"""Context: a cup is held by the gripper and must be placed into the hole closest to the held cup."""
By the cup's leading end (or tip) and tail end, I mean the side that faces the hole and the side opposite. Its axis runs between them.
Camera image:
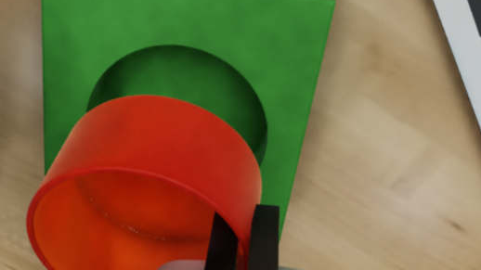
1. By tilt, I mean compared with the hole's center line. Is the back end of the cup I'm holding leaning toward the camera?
No.
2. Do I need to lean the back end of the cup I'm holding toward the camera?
Yes.
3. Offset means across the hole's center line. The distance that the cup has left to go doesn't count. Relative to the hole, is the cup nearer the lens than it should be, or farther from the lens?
Nearer
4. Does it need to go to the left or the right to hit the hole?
left
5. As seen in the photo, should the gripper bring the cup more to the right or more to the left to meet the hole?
It should bring it more to the left.
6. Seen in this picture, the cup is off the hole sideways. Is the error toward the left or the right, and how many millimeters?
Toward the right, 0.8 mm
